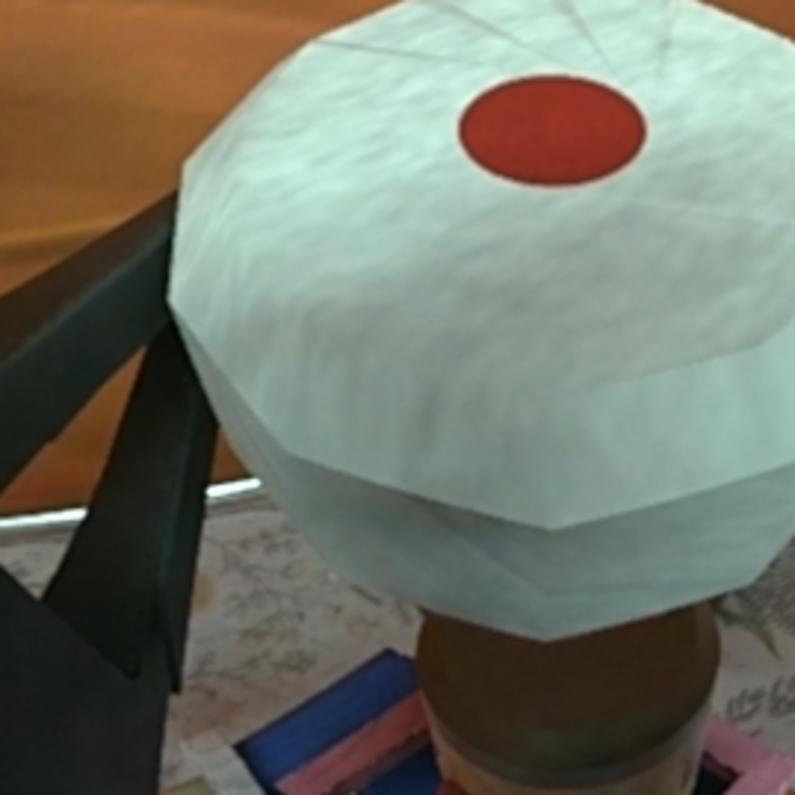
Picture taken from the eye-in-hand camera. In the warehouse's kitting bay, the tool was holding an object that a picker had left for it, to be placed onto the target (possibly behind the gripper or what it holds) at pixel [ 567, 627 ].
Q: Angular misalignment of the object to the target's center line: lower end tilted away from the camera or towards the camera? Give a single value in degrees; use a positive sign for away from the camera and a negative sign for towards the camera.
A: +15.5
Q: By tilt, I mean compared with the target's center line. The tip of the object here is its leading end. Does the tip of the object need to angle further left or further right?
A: Further right
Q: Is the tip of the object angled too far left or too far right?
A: Too far left
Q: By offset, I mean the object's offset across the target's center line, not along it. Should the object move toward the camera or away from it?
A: toward
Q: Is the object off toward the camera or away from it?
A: away
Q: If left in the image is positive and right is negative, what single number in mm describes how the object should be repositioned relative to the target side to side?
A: -2 mm
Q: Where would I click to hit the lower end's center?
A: (545, 461)
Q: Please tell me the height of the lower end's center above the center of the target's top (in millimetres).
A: 25 mm
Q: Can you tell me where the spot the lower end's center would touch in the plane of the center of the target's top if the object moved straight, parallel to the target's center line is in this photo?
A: (550, 569)
